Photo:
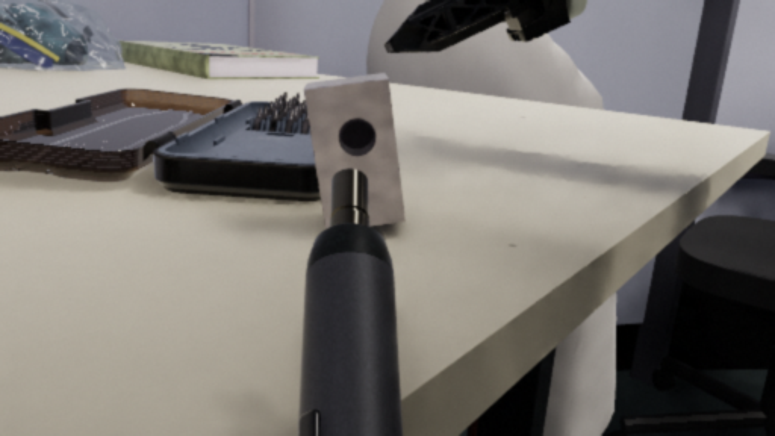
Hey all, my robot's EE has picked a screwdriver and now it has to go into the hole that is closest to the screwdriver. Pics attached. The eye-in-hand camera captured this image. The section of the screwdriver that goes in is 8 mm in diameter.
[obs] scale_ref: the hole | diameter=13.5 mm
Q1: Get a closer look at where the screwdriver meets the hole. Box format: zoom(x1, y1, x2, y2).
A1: zoom(220, 10, 480, 270)
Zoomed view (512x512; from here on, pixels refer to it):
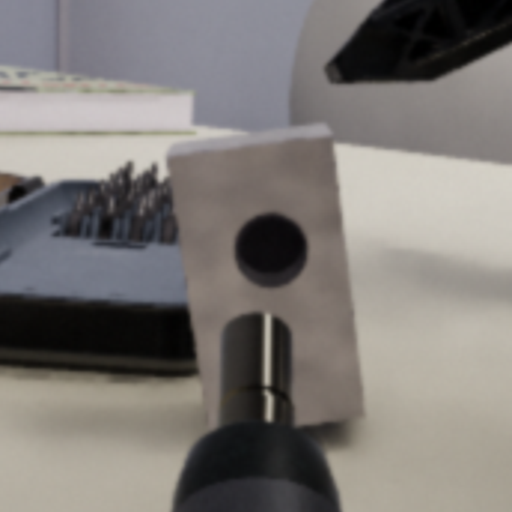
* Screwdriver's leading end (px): (256, 334)
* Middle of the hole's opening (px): (271, 251)
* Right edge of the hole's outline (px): (308, 250)
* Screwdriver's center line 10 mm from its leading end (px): (256, 408)
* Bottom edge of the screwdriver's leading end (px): (256, 359)
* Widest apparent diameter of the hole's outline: 75 px
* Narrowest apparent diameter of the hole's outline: 73 px
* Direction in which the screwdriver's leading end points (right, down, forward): [-0.04, -0.77, 0.64]
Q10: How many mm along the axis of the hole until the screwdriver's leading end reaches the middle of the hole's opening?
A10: Can't tell exactly from nearly end-on: about 85 to 110 mm. A side view would help.
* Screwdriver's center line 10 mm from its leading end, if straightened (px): (257, 358)
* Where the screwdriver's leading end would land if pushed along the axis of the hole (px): (251, 204)
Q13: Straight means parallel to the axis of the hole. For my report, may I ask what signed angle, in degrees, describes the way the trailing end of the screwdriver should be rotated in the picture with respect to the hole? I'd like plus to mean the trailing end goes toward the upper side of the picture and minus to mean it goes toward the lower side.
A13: +34°
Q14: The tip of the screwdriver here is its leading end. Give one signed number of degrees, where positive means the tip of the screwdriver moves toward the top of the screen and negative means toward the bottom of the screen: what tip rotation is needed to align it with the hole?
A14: -34
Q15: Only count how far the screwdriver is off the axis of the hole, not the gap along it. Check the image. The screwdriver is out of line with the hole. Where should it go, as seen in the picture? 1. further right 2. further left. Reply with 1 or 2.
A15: 1
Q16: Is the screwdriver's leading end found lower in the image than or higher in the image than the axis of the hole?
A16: Higher
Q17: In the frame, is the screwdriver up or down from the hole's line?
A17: It's up from the line in the frame.
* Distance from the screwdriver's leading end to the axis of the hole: 9.0 mm
